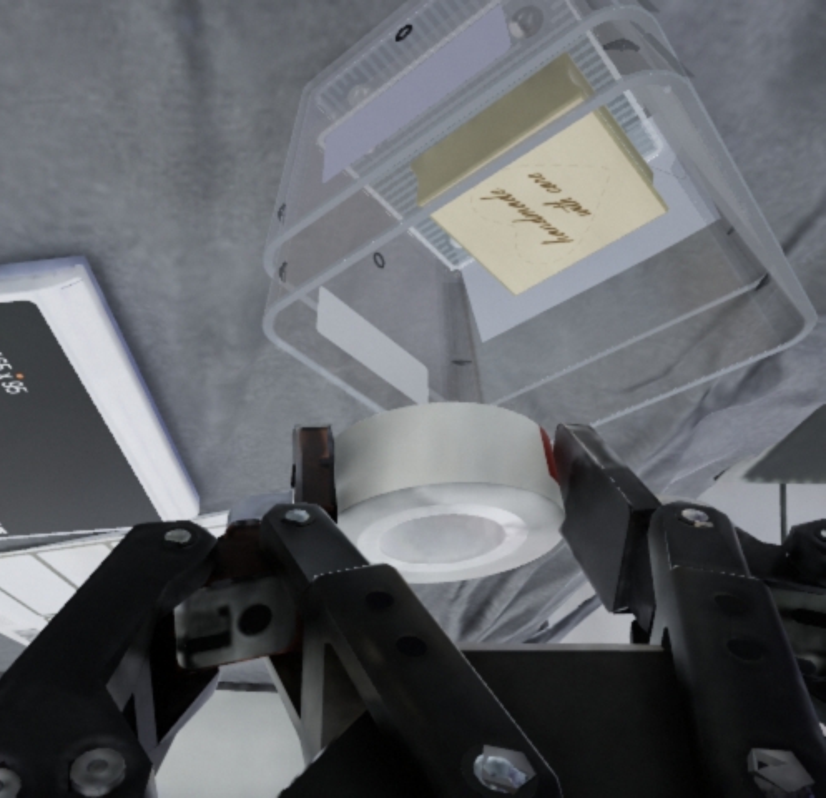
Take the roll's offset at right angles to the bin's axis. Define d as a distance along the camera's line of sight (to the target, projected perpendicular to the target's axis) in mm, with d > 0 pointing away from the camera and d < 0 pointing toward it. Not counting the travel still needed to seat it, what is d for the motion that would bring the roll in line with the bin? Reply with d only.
-5.9
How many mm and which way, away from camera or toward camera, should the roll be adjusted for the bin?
5.9 mm toward the camera.
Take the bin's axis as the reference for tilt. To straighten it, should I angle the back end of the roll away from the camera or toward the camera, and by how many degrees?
Toward the camera, 2 degrees
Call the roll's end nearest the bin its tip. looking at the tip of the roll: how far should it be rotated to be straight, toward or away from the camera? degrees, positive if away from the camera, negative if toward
+2°
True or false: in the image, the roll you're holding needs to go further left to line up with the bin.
False
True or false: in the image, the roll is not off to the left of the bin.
False
